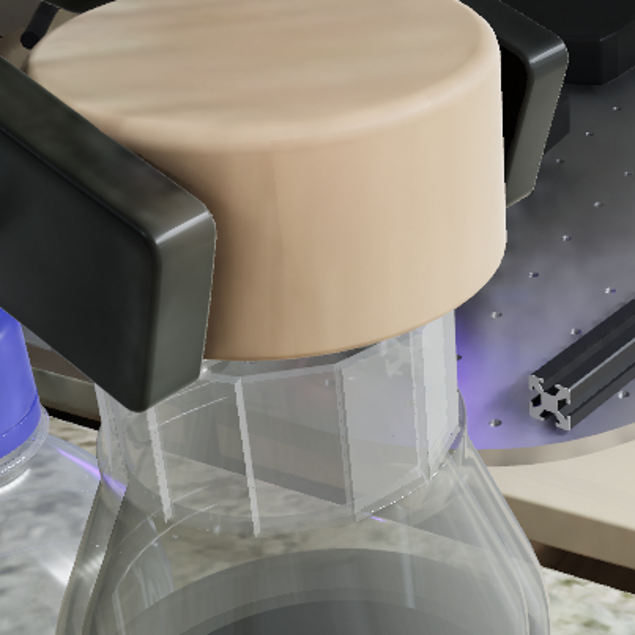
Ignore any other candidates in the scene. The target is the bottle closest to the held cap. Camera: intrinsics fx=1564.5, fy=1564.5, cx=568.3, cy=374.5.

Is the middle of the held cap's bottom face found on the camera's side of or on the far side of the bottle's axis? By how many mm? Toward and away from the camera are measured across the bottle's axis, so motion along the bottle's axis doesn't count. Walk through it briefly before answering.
Lower end at [286, 251], bottle at [268, 285]
Gap along the axis ≈ 6.8 mm
Pushed straight on, it lands at [292, 306]
Its miss has a component of 24.1 px towards the camera
Scale that way ≈ 4.38 px/mm
Offset = 24.1 / 4.38 = 5.5 mm
=> 5.5 mm to the camera's side

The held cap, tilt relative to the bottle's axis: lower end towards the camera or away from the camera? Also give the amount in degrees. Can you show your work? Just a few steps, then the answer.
If it were straight, the held cap would be seen about 63° from end-on
It's seen about 64° from end-on
Its tail end leans 64 - 63 = 1° away from the camera, so its lower end points towards the camera
=> 1 degree towards
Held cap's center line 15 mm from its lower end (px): [270, 118]
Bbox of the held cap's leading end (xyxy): [57, 161, 506, 365]
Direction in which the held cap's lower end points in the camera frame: [0.01, 0.85, 0.52]
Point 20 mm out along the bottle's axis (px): [248, 116]
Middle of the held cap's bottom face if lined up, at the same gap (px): [262, 230]
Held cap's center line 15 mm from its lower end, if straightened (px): [271, 118]
